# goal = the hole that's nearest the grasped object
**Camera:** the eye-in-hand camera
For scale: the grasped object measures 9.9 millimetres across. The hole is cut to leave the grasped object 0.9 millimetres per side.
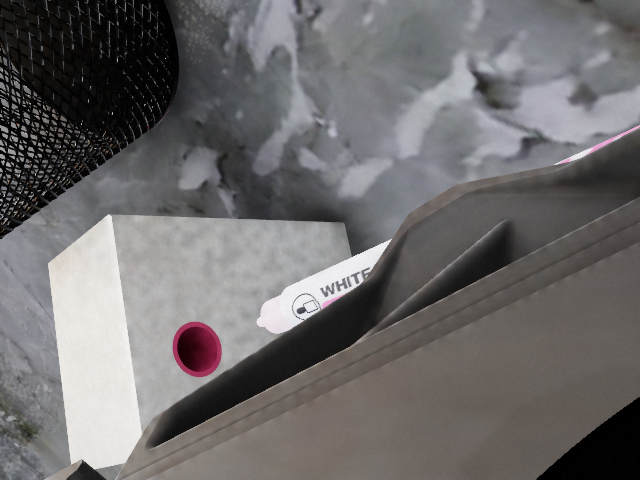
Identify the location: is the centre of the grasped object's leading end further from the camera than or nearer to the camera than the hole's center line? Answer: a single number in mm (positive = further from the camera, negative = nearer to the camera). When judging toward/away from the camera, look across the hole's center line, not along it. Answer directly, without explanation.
+1.6
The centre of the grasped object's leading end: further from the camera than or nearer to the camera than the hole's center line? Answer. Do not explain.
further
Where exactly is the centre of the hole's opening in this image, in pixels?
[197, 349]
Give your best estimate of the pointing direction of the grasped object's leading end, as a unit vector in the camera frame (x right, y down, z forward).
[-0.64, 0.33, 0.70]
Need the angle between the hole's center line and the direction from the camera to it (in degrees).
32.5
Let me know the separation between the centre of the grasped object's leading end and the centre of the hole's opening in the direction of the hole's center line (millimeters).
25.2
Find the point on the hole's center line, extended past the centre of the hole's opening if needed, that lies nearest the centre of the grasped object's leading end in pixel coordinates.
[253, 326]
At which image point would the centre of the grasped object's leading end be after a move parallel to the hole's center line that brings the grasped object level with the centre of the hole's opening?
[202, 346]
